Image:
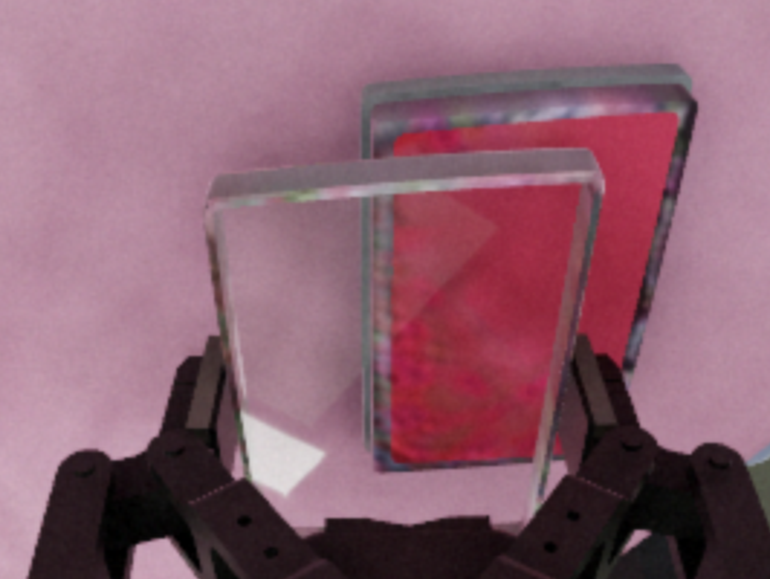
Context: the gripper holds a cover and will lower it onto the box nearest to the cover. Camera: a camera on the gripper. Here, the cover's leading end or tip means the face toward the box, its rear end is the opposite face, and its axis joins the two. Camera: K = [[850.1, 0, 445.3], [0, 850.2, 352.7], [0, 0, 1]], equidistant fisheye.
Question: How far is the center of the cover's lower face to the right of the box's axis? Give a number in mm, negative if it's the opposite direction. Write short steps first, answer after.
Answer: Leading end at (396, 377), box at (515, 316)
Gap along the axis ≈ 15.6 mm
Pushed straight on, it lands at (391, 335)
Its miss has a component of 126.0 px to the left
Scale that way ≈ 3.87 px/mm
Offset = 126.0 / 3.87 = 32.6 mm
Final answer: -32.6
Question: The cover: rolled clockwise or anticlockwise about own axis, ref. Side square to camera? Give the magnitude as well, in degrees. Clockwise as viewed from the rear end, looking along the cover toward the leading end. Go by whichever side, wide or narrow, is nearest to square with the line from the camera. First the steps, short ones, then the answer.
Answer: Across its leading end, its midline runs from (233, 379) to (557, 374)
Square to the camera, that would run from (234, 382) to (558, 370)
So it's rolled about 2° clockwise
Final answer: clockwise, 2°
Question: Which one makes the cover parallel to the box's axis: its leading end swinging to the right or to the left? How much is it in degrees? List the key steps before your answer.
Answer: Leading end at (396, 377)
10 mm back along its center line: (397, 406)
If it were straight, that would be at (399, 406)
The difference has a component of 2.4 px to the left
At about 4.22 px/mm, that's 2.4 / 4.22 = 0.6 mm
Its rear end leans asin(0.6 / 10) = 3° that way, so its leading end points to the right
Final answer: left, 3°
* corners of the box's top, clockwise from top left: (366, 105), (701, 106), (612, 458), (373, 476)
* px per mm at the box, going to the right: 3.8
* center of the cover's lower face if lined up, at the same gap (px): (527, 356)
